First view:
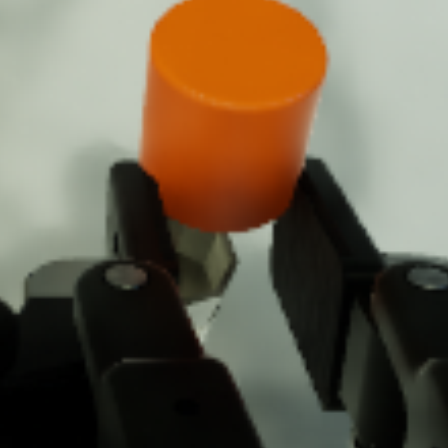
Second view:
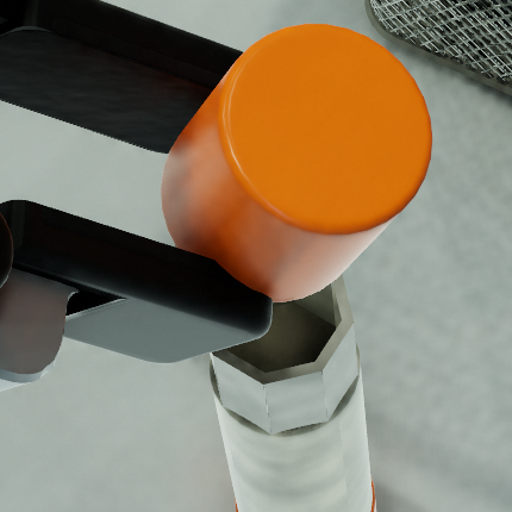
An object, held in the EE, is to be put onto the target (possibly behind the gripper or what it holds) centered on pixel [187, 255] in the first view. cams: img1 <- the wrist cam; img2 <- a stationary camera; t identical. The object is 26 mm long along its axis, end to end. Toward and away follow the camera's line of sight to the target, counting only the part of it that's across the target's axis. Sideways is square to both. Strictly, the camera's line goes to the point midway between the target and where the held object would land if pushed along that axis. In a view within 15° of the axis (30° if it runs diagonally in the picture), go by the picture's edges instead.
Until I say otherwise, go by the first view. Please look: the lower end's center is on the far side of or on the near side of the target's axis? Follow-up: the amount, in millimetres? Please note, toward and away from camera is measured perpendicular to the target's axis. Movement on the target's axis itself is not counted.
0.2 mm to the near side

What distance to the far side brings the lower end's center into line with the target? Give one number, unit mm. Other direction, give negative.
0.2

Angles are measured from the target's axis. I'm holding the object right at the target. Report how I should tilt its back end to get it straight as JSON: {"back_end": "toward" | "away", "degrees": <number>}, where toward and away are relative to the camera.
{"back_end": "toward", "degrees": 17}

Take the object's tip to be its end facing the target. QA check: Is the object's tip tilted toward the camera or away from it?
The tip is tilted 17° toward the camera.

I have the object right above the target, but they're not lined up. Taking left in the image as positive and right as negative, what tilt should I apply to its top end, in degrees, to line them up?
-7°

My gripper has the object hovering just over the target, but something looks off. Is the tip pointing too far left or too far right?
Too far right.
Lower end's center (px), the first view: (217, 174)
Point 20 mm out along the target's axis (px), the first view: (201, 216)
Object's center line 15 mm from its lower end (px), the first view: (228, 104)
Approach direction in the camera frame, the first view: [-0.03, 0.41, 0.91]
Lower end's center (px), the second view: (261, 203)
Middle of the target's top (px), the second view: (276, 311)
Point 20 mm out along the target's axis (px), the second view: (269, 256)
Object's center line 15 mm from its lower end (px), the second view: (298, 160)
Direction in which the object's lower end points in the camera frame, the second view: [-0.27, 0.30, 0.91]
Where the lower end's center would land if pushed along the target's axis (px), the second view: (274, 312)
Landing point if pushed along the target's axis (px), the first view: (188, 257)

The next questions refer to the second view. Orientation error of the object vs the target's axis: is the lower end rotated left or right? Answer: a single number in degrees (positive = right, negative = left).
-18
